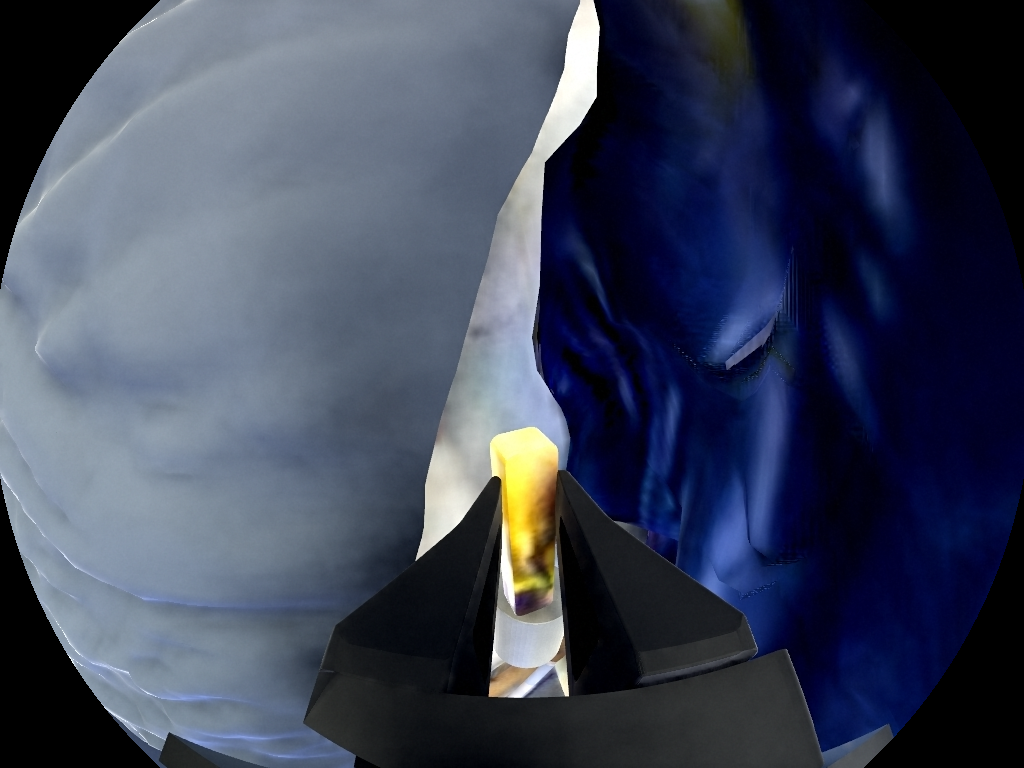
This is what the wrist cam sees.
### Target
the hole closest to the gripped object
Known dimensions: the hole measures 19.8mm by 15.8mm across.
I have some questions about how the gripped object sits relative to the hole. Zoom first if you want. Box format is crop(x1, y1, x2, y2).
crop(440, 500, 610, 670)
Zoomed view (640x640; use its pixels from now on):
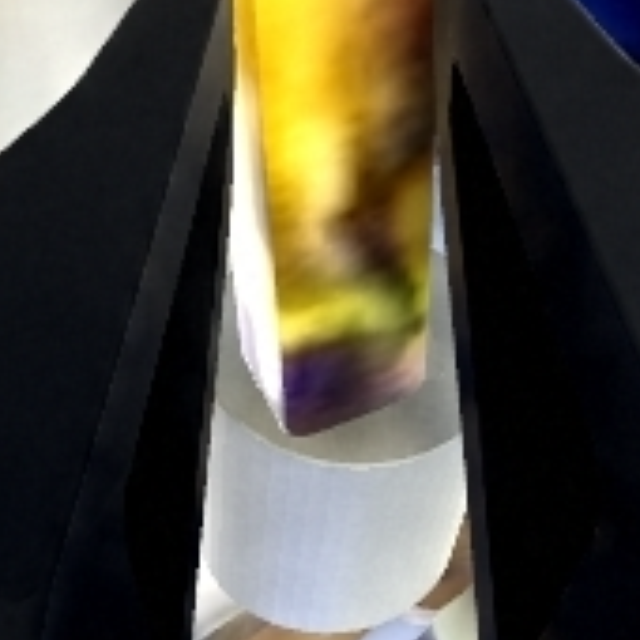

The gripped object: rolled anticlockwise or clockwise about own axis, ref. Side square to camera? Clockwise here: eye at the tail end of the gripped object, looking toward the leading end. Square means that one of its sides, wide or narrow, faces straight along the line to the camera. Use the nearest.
anticlockwise

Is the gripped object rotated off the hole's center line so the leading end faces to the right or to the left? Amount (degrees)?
5° right

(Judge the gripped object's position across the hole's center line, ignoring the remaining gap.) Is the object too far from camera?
No

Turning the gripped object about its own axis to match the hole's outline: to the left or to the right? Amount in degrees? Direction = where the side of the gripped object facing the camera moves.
13° left

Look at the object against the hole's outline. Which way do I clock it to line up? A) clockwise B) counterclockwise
A
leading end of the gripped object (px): [332, 380]
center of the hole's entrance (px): [354, 339]
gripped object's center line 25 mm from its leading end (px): [329, 253]
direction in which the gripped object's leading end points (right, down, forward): [0.05, 0.93, 0.36]
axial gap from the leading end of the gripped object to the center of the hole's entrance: 0.005 m
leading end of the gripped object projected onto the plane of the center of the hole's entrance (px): [329, 402]
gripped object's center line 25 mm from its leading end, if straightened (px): [350, 252]
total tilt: 5°
